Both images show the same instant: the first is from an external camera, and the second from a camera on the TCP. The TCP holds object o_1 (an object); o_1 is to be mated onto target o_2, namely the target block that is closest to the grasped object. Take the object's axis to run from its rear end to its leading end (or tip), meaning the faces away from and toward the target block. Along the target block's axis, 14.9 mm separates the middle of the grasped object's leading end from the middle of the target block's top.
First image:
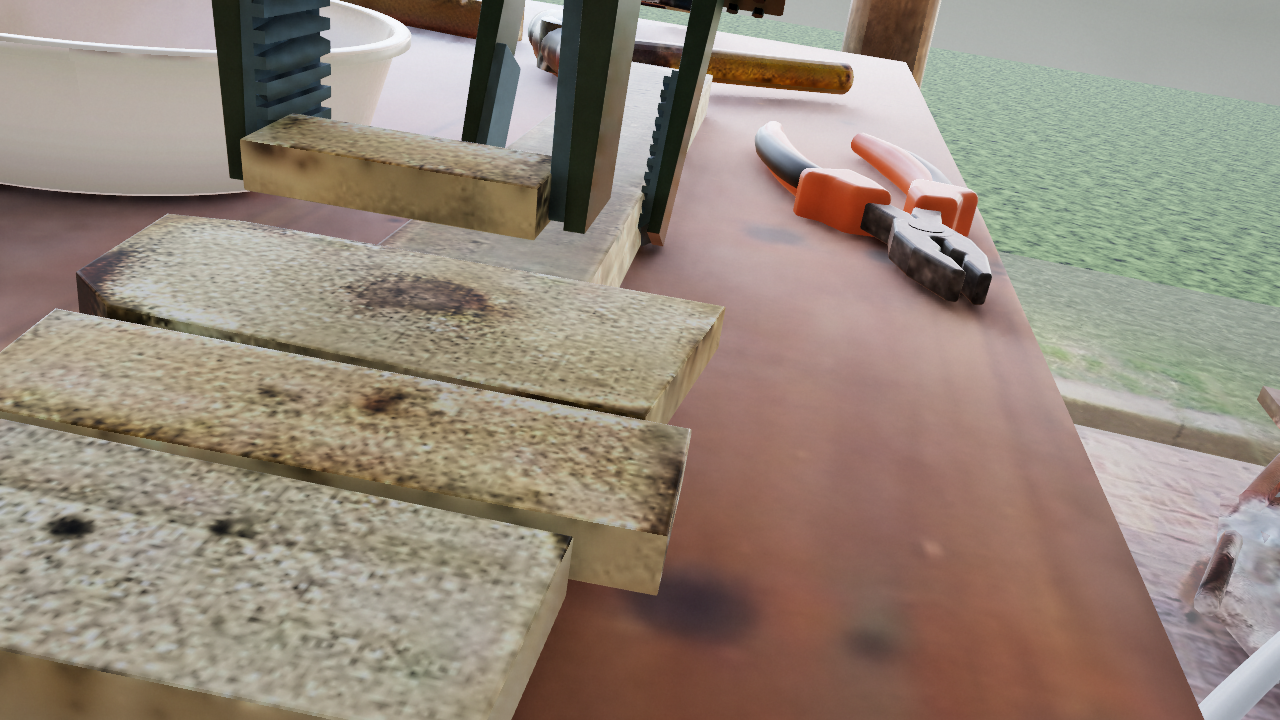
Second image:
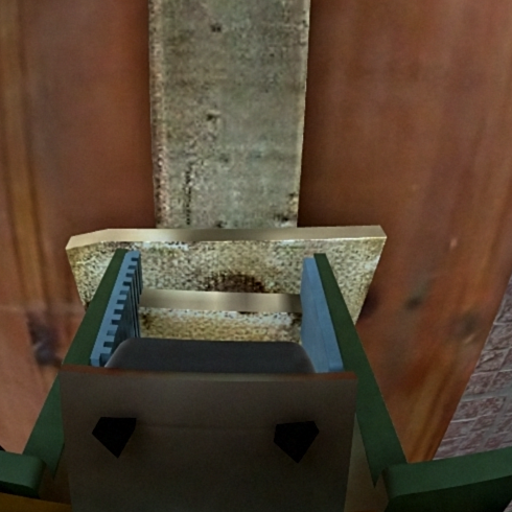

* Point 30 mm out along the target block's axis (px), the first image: (409, 120)
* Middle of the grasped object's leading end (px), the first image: (408, 199)

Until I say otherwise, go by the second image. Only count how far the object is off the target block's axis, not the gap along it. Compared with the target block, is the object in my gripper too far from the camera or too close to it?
It's too close to the camera.

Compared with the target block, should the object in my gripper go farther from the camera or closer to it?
It should go farther from the camera.

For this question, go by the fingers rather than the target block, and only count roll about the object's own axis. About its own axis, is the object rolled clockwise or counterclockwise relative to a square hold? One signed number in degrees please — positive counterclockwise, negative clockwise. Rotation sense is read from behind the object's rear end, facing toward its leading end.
-1.3
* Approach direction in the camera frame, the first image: [-0.14, 0.90, 0.41]
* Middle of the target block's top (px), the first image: (401, 300)
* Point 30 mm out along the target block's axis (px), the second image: (228, 363)
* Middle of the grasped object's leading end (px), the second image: (219, 311)
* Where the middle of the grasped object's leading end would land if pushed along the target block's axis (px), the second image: (219, 284)
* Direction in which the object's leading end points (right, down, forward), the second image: [-0.02, -0.45, 0.90]
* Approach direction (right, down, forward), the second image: [-0.04, -0.36, 0.93]
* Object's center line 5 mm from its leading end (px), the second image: (219, 322)
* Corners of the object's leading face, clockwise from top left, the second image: (137, 287), (302, 293), (295, 331), (141, 325)
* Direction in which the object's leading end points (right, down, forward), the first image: [-0.10, 0.87, 0.49]
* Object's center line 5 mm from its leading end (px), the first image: (407, 170)

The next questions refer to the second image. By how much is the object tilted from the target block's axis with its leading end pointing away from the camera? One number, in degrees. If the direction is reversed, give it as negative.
-5.3

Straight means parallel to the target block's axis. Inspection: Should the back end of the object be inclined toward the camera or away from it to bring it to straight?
The back end should be inclined 5.3° toward the camera.
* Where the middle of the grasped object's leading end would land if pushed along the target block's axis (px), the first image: (404, 282)

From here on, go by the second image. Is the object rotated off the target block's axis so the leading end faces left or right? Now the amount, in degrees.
Right, 1.2°
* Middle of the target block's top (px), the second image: (226, 303)

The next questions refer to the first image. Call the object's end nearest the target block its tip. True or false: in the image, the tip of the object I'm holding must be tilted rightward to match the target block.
False

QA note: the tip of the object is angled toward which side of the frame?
Right
